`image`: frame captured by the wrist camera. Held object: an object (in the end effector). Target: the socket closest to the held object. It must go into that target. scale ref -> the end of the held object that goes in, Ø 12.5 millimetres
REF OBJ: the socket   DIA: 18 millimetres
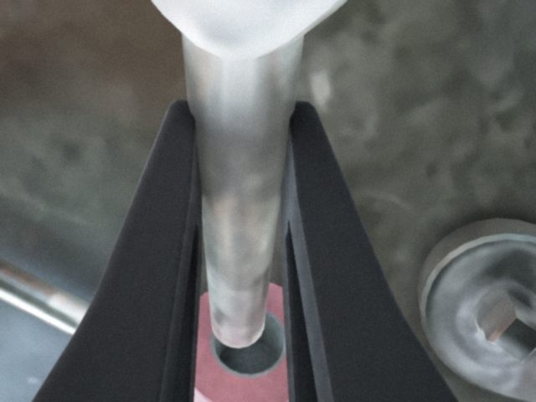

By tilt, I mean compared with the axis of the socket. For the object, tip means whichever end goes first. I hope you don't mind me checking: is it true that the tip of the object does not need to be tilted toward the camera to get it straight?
No
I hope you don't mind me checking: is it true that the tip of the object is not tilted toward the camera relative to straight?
Yes
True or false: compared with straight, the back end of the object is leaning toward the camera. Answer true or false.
true
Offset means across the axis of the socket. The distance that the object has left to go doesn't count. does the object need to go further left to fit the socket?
no
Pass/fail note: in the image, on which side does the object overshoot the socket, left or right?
Left
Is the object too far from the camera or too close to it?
Too close to the camera, by 2.8 mm.
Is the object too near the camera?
Yes
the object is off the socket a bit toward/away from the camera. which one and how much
toward, 2.8 mm
